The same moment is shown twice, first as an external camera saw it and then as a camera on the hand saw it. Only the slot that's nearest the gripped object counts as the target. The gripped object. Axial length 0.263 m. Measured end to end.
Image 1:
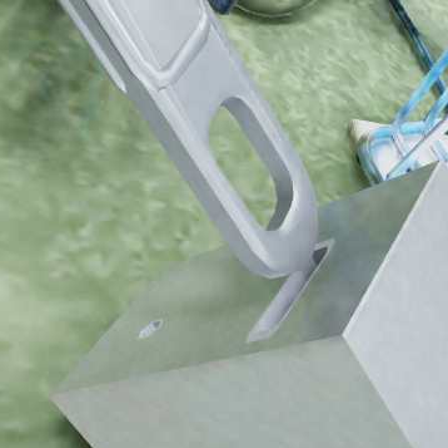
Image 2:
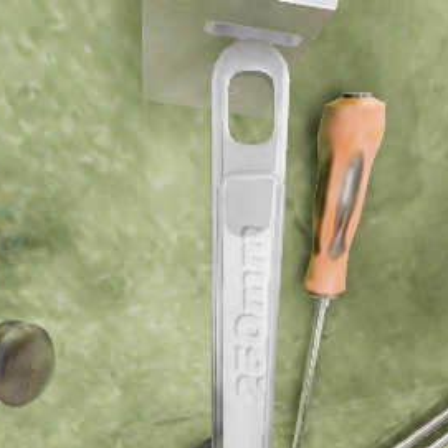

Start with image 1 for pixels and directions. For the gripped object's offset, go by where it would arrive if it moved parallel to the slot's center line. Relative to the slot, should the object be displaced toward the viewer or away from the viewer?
Away from the viewer
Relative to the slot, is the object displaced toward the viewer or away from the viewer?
Toward the viewer
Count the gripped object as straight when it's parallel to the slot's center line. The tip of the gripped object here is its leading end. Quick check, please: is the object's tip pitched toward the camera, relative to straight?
No
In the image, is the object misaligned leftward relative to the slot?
No
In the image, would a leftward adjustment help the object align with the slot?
Yes
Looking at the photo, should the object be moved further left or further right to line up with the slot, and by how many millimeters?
Further left, 4.3 mm
